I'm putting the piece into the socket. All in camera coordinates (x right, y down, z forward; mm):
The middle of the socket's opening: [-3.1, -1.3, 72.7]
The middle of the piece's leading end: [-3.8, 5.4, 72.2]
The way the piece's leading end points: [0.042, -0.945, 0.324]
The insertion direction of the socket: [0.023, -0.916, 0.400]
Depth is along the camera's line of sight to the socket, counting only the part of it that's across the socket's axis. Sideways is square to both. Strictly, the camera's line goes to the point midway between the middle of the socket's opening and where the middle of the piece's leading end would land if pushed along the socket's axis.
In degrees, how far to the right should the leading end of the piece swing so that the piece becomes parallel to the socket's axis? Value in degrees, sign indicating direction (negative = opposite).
-0.8
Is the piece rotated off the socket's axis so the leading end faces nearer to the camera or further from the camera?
nearer
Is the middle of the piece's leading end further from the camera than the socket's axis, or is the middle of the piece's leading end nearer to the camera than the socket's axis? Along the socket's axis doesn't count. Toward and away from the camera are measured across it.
further
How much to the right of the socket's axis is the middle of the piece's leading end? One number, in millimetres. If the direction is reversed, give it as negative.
-0.4
